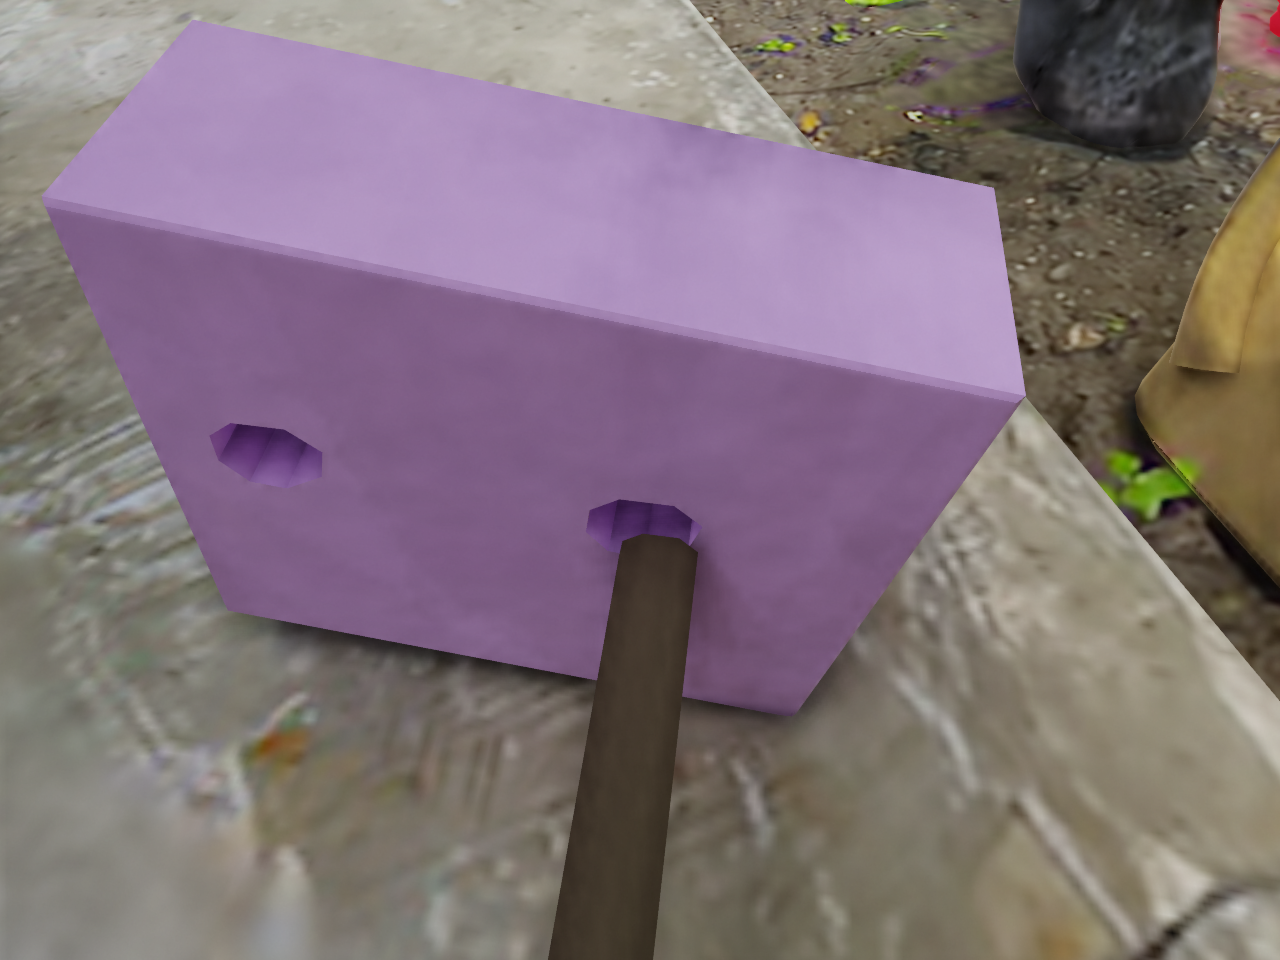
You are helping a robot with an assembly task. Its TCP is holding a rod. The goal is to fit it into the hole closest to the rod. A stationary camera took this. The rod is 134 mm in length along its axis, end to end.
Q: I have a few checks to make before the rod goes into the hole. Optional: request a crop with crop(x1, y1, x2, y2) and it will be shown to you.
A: crop(440, 400, 810, 770)
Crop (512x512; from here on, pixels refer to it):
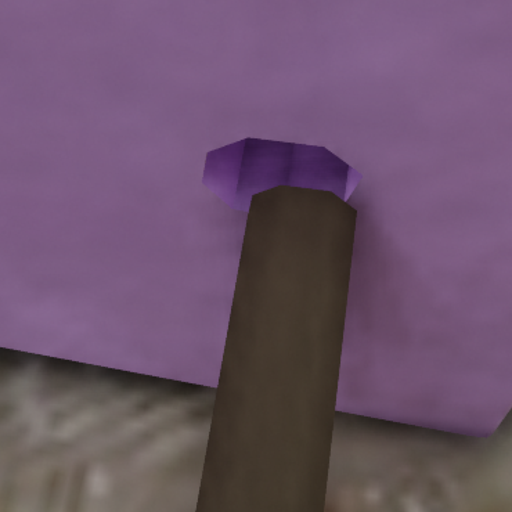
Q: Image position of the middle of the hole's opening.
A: [280, 180]
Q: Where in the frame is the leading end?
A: [301, 213]
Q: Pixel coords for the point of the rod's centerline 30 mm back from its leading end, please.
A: [265, 466]
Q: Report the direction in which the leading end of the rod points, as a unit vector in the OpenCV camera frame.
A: [0.13, -0.74, 0.66]
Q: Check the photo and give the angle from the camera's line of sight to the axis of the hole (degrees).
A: 56.3°
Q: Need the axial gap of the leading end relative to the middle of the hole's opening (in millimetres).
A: 2.7 mm
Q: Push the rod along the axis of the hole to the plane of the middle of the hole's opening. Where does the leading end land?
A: [304, 193]
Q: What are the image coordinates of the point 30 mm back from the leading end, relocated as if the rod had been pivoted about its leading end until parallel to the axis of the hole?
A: [262, 477]
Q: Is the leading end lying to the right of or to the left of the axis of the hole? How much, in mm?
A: Right, 2.8 mm
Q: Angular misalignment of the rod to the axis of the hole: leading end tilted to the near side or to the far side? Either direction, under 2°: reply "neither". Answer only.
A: Far side
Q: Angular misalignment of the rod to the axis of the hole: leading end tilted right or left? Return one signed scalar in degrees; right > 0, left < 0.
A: -0.1
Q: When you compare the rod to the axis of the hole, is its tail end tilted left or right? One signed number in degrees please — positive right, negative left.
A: 0.1
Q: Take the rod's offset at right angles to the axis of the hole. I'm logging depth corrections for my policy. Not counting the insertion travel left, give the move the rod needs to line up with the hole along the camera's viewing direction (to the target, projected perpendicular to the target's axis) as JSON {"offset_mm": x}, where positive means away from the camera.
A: {"offset_mm": -1.9}
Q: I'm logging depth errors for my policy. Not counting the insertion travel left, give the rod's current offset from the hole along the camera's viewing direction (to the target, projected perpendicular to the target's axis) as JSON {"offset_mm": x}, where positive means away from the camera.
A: {"offset_mm": 1.9}
